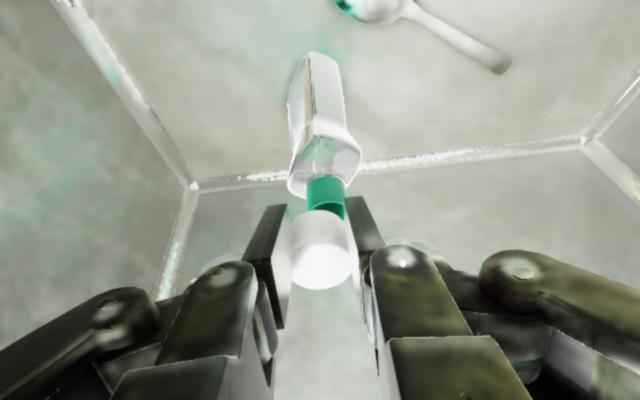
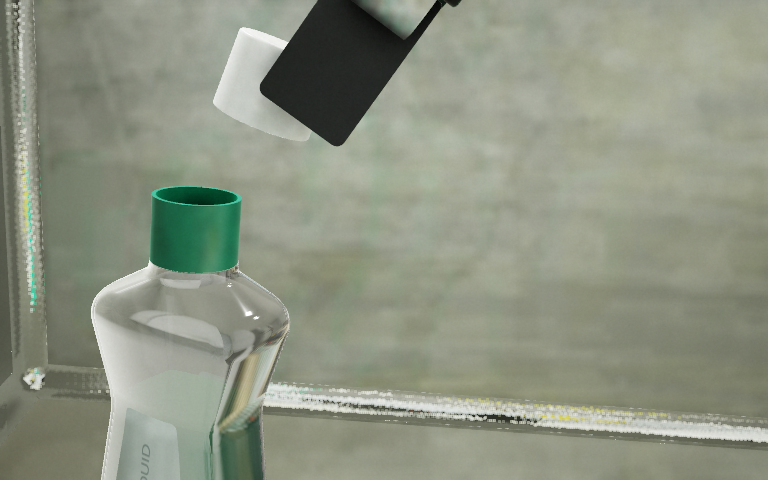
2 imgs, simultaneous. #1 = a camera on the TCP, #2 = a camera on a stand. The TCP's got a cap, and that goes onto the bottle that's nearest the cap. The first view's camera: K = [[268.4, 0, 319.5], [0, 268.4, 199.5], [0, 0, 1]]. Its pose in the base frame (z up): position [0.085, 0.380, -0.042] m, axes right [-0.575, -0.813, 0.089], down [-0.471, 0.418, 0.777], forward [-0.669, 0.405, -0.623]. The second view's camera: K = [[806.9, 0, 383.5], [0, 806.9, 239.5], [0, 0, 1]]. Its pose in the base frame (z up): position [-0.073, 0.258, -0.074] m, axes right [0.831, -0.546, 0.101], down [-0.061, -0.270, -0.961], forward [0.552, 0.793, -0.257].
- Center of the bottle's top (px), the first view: (328, 214)
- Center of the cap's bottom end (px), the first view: (316, 233)
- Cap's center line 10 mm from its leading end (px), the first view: (319, 251)
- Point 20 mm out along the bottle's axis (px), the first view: (333, 252)
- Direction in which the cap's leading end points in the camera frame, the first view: [-0.09, -0.56, 0.82]
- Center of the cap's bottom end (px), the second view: (261, 120)
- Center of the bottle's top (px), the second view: (197, 195)
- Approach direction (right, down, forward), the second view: [-0.10, 0.96, 0.26]
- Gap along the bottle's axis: 18 mm
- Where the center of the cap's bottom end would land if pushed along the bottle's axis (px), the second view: (256, 195)
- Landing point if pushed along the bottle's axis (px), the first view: (313, 199)
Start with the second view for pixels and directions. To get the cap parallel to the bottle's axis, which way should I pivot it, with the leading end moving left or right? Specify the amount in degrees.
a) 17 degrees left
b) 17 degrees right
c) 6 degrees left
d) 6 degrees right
b
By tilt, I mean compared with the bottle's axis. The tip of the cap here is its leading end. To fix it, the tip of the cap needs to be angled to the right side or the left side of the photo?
It needs to be angled to the right side.
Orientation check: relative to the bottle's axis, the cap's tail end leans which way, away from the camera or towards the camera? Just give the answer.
Towards
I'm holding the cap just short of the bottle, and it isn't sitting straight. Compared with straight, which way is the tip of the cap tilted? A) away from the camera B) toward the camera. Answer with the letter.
A
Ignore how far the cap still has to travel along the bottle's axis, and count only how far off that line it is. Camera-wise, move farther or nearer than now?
Nearer
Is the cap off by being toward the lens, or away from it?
Away from the lens, 4 mm.
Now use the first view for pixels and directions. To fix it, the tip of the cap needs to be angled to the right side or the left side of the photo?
It needs to be angled to the right side.
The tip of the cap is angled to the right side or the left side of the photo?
It is angled to the left side.
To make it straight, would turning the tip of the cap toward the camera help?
Yes
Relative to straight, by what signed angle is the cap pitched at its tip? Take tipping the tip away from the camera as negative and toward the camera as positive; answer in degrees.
-17°
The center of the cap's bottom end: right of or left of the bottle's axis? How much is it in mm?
6 mm left
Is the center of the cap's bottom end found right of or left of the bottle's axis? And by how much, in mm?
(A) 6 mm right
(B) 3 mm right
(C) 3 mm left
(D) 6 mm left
D
